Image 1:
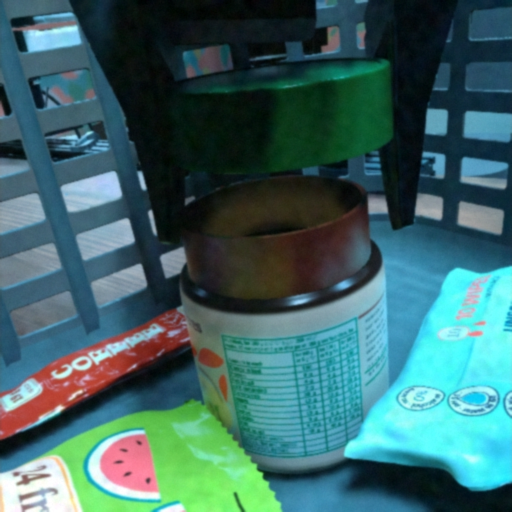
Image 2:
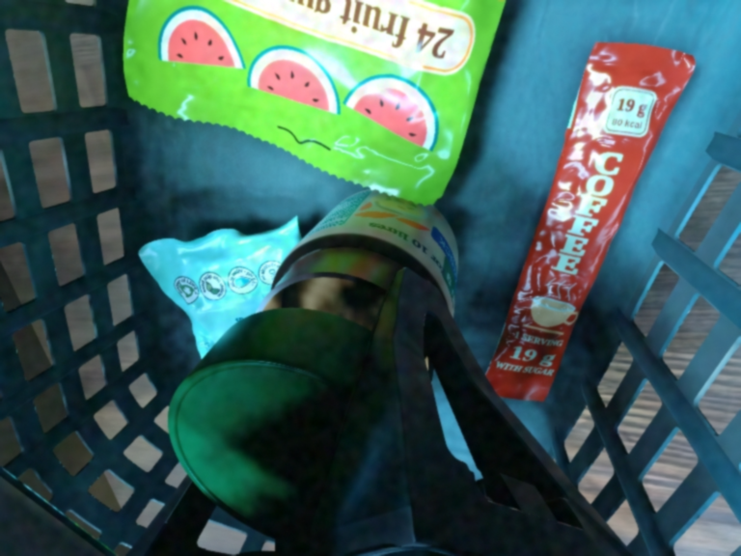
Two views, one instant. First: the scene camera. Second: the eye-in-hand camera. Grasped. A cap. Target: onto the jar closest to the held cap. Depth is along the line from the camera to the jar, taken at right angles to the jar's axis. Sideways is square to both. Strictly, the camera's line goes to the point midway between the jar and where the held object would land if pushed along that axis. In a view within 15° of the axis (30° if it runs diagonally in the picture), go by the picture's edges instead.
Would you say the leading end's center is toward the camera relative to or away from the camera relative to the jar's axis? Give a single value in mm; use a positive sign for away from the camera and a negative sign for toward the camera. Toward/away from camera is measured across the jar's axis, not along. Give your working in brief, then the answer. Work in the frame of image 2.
Image 2: leading end at [317, 408], jar at [339, 356]
Image 1: leading end at [279, 143], jar at [271, 202]
Let g be the gap along the axis, d the offset away from image 2's camera, and s the offset to the right in image 2
s ≈ 0.7 mm
In image 2 it looks 15.7 mm out along the axis: 0.66 g + 0.75 d = 15.7
In image 1 it looks 17.5 mm out along the axis: 0.95 g + 0.12 d + 0.28 s = 17.5
Solving: g = 17.5 mm, d = 5.5 mm
Answer: 5.5
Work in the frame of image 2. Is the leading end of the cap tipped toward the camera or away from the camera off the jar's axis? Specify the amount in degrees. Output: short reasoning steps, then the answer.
If it were straight, the cap would be seen about 48° from end-on
It's seen about 49° from end-on
Its tail end leans 49 - 48 = 1° away from the camera, so its leading end points toward the camera
Answer: toward, 1°
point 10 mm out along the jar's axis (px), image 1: [267, 171]
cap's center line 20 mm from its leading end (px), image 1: [273, 75]
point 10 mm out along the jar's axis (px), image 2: [329, 377]
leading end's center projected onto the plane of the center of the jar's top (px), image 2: [335, 369]
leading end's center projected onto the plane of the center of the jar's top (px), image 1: [286, 197]
